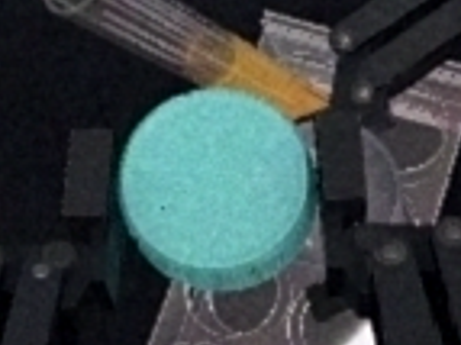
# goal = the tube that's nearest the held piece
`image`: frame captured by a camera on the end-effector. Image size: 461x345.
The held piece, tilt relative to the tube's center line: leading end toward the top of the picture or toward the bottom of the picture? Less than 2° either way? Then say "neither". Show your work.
Leading end at (221, 197)
10 mm back along its center line: (216, 183)
If it were straight, that would be at (209, 189)
The difference has a component of 6.5 px toward the top of the picture
At about 5.81 px/mm, that's 6.5 / 5.81 = 1.1 mm
Its tail end leans asin(1.1 / 10) = 6° that way, so its leading end points toward the bottom of the picture
=> down
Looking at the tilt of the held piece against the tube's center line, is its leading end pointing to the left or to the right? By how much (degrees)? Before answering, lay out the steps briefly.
Leading end at (221, 197)
10 mm back along its center line: (216, 183)
If it were straight, that would be at (209, 189)
The difference has a component of 6.3 px to the right
At about 5.82 px/mm, that's 6.3 / 5.82 = 1.1 mm
Its tail end leans asin(1.1 / 10) = 6° that way, so its leading end points to the left
=> 6° left
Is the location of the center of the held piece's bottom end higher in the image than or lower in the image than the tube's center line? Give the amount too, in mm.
0.9 mm lower
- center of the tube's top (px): (324, 193)
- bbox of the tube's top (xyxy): [249, 120, 401, 270]
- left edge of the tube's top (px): (248, 196)
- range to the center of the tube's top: 17.3 cm
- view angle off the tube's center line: 10°
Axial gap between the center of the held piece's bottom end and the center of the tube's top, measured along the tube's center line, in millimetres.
Can't tell exactly when looking along the axis: roughly 2 to 20 mm. A look from the side would help.
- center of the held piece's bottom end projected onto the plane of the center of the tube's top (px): (228, 202)
